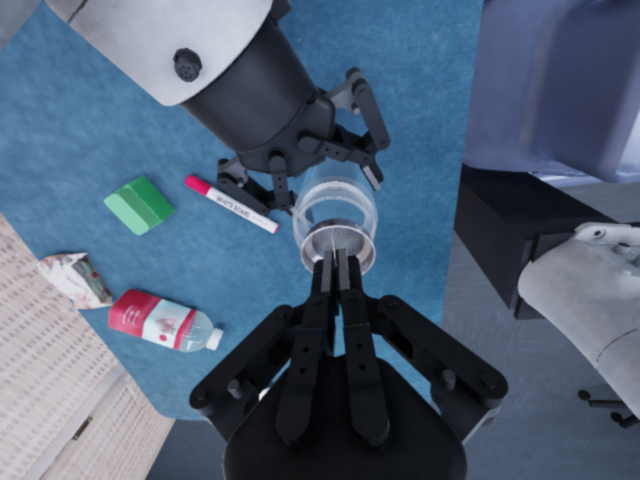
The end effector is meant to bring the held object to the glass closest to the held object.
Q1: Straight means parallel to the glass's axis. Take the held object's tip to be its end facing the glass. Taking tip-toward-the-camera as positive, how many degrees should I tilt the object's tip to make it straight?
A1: -8 degrees
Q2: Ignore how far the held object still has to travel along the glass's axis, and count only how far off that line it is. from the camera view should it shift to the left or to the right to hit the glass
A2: to the left
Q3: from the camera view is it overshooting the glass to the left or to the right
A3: to the right
